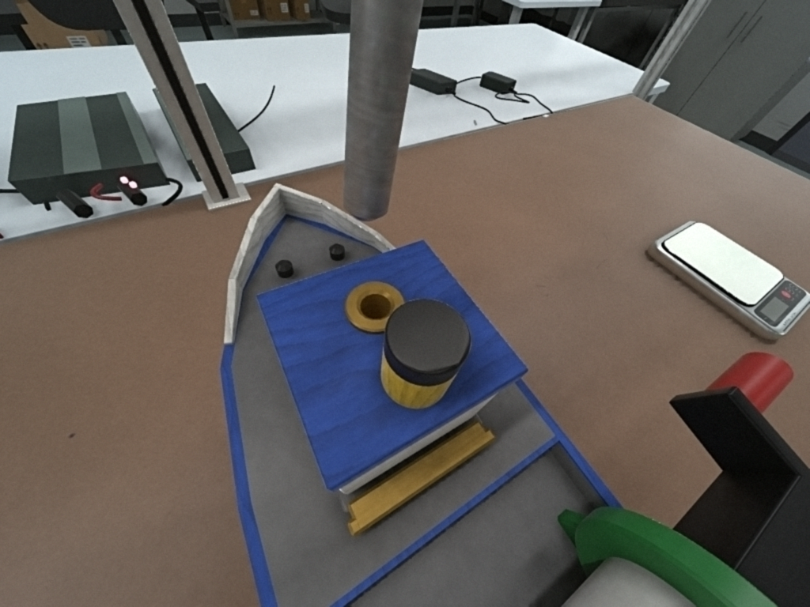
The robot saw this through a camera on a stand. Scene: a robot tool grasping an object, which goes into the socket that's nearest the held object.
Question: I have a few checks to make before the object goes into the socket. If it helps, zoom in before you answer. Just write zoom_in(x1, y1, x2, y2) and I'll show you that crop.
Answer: zoom_in(180, 0, 610, 430)
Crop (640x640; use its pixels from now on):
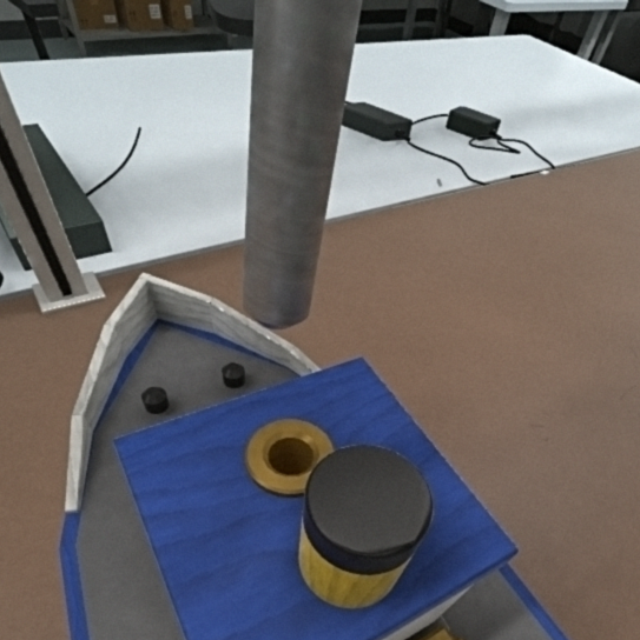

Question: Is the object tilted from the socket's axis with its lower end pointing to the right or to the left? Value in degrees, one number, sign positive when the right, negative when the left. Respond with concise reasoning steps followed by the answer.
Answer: Lower end at [274, 319]
20 mm back along its center line: [295, 124]
If it were straight, that would be at [272, 129]
The difference has a component of 22.4 px to the right
At about 11.59 px/mm, that's 22.4 / 11.59 = 1.9 mm
Its upper end leans asin(1.9 / 20) = 5° that way, so its lower end points to the left
=> -5

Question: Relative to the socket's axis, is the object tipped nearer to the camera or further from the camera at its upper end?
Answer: Further

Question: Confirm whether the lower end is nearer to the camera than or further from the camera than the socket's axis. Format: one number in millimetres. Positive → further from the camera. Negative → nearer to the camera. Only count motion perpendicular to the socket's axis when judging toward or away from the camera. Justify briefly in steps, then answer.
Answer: Lower end at [274, 319], socket at [291, 452]
Gap along the axis ≈ 33.0 mm
Pushed straight in, it lands at [276, 466]
Its miss has a component of 14.2 px nearer to the camera
Scale that way ≈ 4.51 px/mm
Offset = 14.2 / 4.51 = 3.1 mm
=> -3.1

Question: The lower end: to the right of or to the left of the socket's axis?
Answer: Left

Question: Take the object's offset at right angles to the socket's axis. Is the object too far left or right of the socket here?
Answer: left

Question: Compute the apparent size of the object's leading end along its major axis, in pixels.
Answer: 62 px

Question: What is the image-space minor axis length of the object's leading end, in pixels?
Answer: 34 px

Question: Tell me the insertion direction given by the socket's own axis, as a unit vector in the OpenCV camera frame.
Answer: [-0.10, 0.57, 0.81]

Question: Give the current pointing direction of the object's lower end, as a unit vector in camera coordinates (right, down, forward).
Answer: [-0.19, 0.65, 0.73]
